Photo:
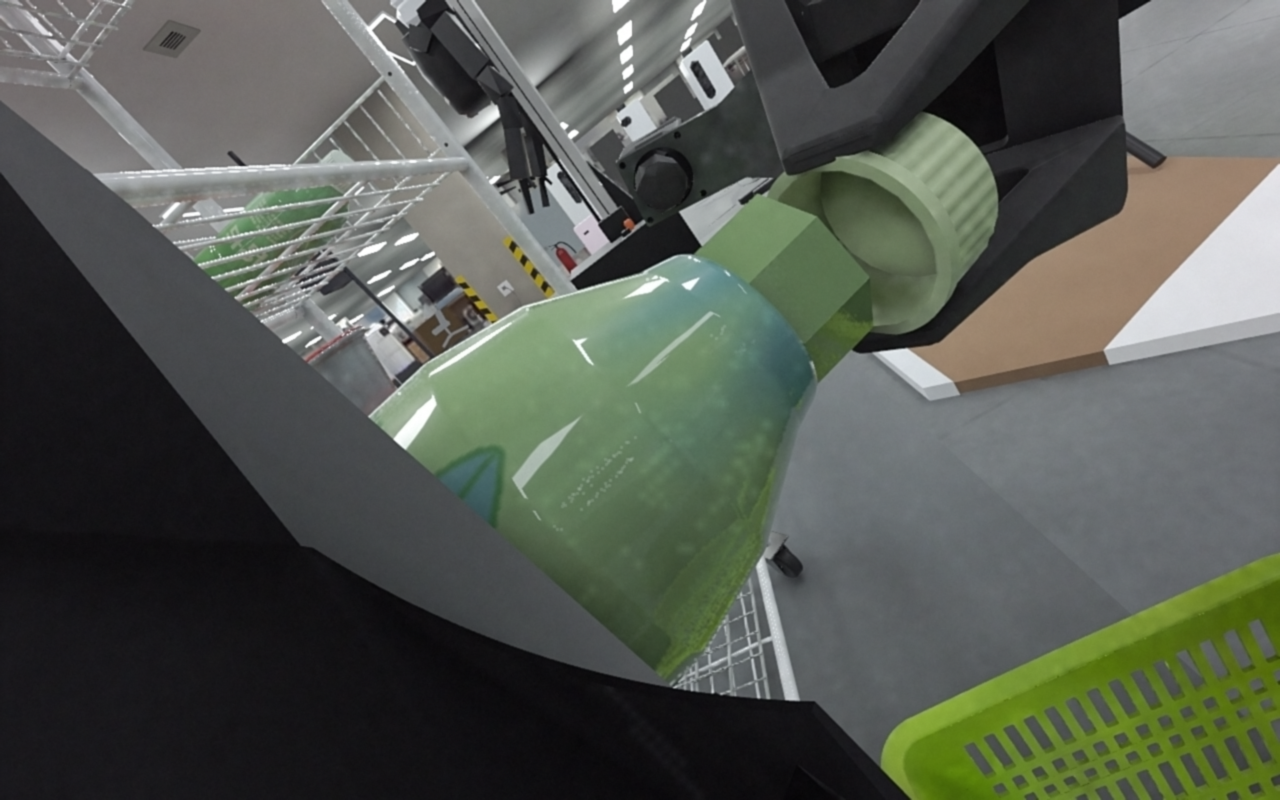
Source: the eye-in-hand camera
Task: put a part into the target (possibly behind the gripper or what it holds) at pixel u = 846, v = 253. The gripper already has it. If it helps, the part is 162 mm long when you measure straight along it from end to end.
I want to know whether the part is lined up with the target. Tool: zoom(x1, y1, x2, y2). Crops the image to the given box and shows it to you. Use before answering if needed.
zoom(300, 0, 1050, 750)
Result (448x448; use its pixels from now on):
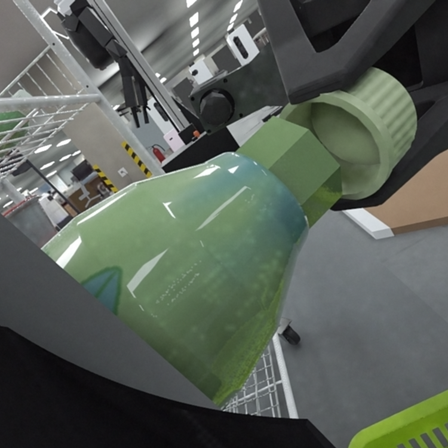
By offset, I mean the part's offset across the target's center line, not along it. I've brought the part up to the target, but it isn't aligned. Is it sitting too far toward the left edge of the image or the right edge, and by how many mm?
The left edge, 3 mm
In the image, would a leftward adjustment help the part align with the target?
No
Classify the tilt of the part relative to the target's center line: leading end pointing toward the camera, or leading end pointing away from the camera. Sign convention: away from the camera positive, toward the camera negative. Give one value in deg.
-12
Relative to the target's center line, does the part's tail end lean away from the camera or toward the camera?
Away
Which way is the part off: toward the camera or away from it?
Toward the camera, 2 mm.
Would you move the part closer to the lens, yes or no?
No
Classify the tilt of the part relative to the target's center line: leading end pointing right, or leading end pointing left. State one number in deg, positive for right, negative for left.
1
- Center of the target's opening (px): [326, 151]
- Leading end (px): [299, 160]
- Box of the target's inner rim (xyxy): [282, 101, 380, 193]
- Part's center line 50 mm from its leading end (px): [154, 305]
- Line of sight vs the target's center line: 48°
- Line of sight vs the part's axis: 64°
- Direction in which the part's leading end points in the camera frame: [0.71, -0.70, 0.11]
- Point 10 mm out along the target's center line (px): [304, 174]
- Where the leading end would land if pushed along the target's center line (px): [320, 138]
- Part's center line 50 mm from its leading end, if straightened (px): [155, 308]
